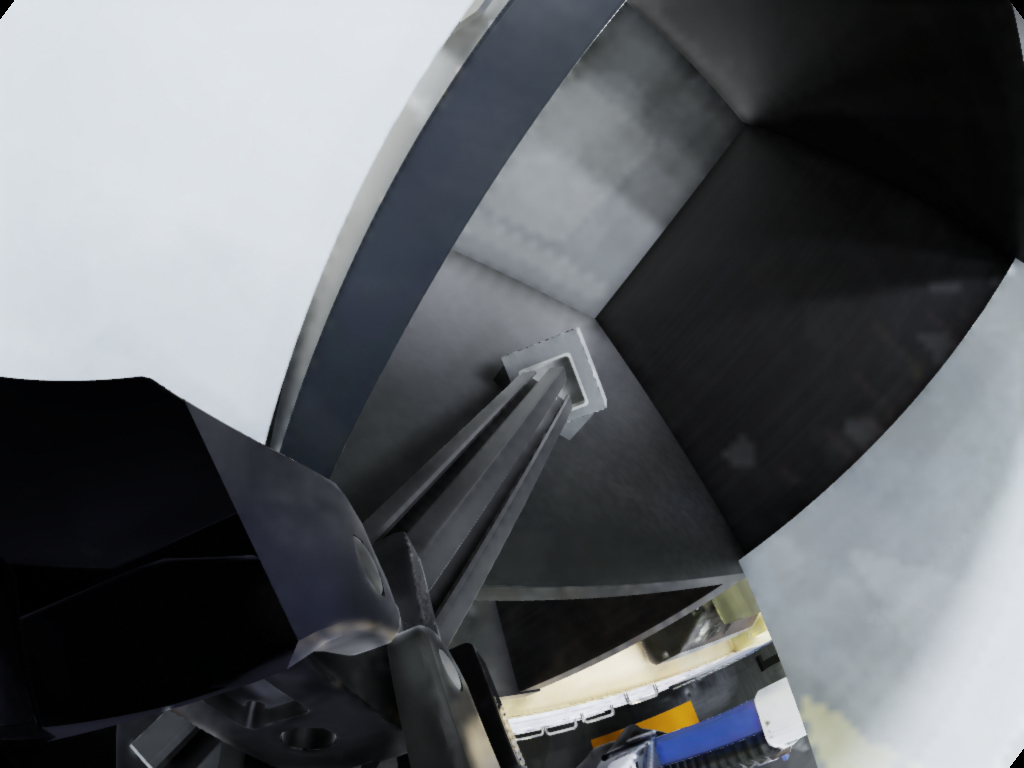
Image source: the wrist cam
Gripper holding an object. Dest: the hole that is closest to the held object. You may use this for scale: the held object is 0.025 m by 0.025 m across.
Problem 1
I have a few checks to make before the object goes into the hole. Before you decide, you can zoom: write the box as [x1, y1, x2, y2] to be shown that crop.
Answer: [490, 340, 630, 480]
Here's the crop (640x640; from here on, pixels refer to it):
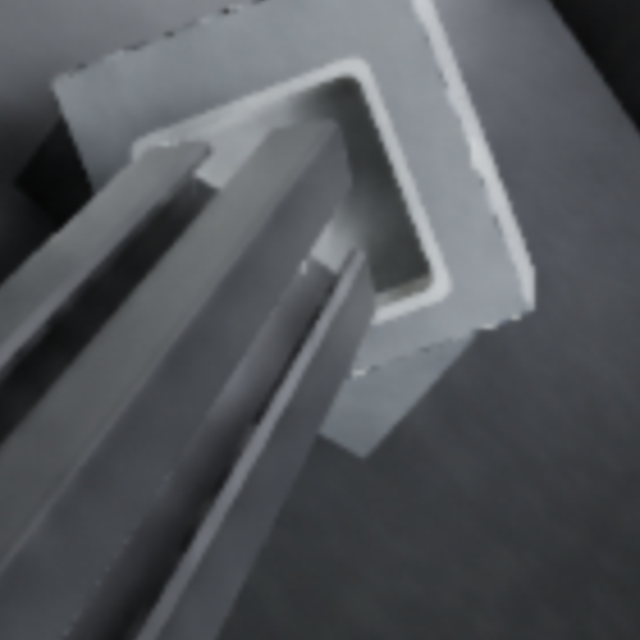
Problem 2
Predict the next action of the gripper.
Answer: Swing the object's tail end 4 deg right and 8 deg up in the image, pivoting on its leading end. Twist it 11 deg counterclockwise, as seen from its tail end. Move the object 2 mm right. Then slide it straight in.
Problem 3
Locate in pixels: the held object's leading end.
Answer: [258, 233]
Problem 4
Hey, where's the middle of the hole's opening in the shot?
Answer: [289, 218]
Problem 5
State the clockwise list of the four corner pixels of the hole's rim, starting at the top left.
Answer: [142, 151], [355, 69], [438, 287], [225, 363]
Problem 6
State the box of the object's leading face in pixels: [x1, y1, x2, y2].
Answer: [138, 117, 379, 344]
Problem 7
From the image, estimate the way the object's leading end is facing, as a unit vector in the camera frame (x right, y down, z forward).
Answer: [0.29, -0.28, 0.92]
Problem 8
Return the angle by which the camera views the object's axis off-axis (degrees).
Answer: 21 deg
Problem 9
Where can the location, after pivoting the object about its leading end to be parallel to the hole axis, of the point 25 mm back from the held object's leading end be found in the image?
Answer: [225, 269]
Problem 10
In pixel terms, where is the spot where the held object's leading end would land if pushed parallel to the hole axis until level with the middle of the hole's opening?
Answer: [275, 216]
